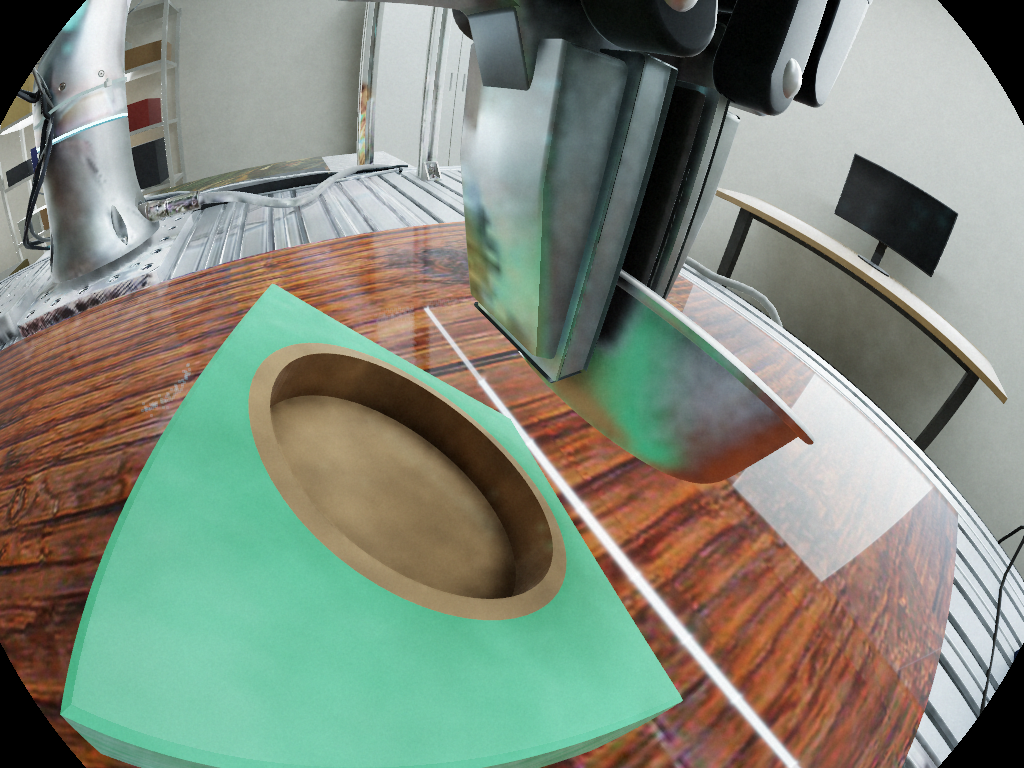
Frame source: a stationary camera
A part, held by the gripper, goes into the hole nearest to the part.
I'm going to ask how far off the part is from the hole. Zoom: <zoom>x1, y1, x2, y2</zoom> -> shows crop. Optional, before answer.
<zoom>210, 100, 840, 730</zoom>
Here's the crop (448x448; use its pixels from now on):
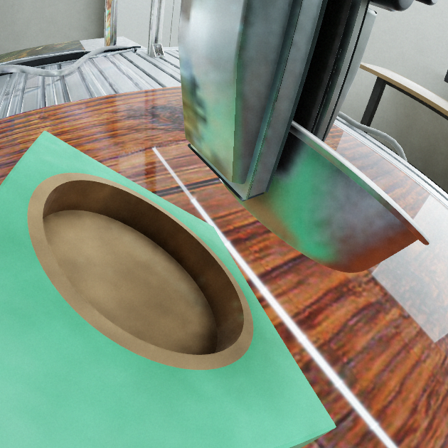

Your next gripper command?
Swing the part's tail end 3° right and 9° to the far side, pivoting on its leading end. Move the part 21.6 mm left and 13.5 mm to the near side. Then push it straight in.
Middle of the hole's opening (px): (154, 253)
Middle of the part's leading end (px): (284, 211)
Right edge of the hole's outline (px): (243, 327)
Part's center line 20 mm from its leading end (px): (324, 159)
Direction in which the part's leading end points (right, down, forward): [-0.53, 0.77, 0.34]
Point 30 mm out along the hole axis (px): (218, 171)
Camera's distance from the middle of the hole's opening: 8.2 cm
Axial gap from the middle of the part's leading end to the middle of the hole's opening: 32.1 mm
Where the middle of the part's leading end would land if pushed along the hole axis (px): (219, 284)
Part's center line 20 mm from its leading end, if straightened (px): (326, 161)
